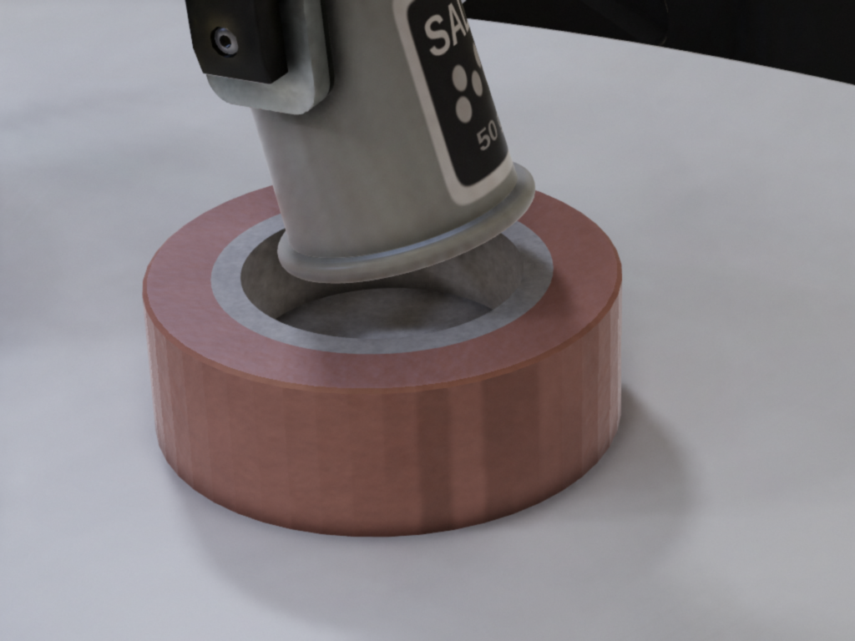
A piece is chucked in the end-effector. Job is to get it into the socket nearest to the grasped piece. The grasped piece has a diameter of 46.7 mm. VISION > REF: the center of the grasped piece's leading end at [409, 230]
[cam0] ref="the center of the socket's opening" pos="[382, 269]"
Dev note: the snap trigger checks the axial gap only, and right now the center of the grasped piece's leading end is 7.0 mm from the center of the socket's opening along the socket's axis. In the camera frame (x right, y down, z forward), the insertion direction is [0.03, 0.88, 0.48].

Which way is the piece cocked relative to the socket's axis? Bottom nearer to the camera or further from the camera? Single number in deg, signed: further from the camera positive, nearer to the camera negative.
-8
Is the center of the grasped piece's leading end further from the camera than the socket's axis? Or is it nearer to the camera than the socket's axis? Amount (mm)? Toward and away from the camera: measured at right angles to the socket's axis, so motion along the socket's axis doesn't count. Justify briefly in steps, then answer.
Bottom at [409, 230], socket at [382, 269]
Gap along the axis ≈ 7.0 mm
Pushed straight in, it lands at [411, 265]
Its miss has a component of 2.3 px further from the camera
Scale that way ≈ 2.63 px/mm
Offset = 2.3 / 2.63 = 0.9 mm
So: 0.9 mm further
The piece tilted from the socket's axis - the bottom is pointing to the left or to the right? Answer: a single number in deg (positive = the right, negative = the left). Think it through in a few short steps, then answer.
Bottom at [409, 230]
30 mm back along its center line: [361, 71]
If it were straight, that would be at [403, 72]
The difference has a component of 42.4 px to the left
At about 5.88 px/mm, that's 42.4 / 5.88 = 7.2 mm
Its top leans asin(7.2 / 30) = 14° that way, so its bottom points to the right
So: 14
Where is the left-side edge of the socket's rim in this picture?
[240, 275]
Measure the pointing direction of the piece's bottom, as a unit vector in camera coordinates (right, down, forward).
[0.27, 0.89, 0.35]
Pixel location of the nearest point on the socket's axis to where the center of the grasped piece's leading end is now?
[380, 233]
